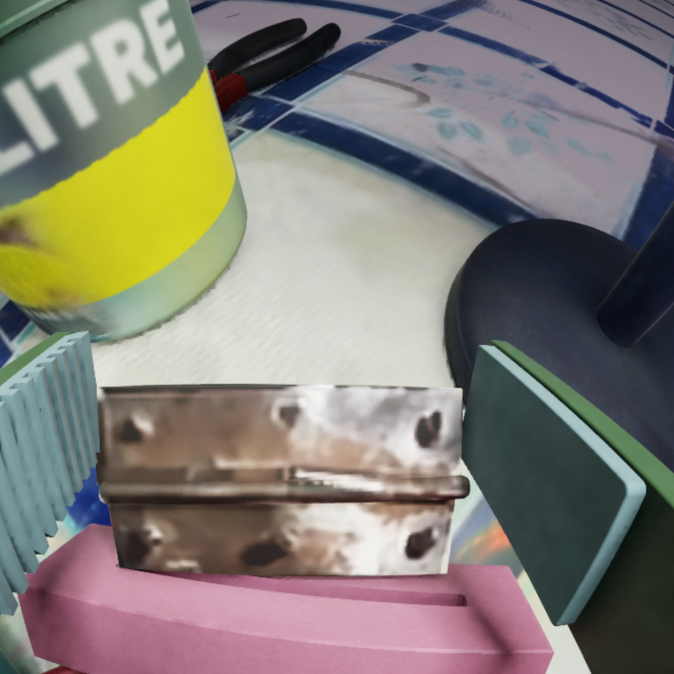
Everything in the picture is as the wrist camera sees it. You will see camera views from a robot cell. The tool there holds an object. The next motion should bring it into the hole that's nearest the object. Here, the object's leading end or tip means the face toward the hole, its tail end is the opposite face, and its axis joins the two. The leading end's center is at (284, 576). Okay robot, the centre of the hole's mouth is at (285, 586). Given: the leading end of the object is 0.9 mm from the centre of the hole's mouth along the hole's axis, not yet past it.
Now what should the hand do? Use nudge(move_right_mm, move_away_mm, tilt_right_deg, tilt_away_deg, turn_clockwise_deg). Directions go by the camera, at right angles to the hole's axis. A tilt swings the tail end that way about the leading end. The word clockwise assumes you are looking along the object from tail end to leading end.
nudge(0.3, -2.6, 0, -1, 10)

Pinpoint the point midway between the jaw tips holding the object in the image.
(281, 392)

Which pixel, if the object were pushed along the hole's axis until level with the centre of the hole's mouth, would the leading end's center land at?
(284, 579)

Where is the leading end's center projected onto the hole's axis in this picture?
(285, 582)
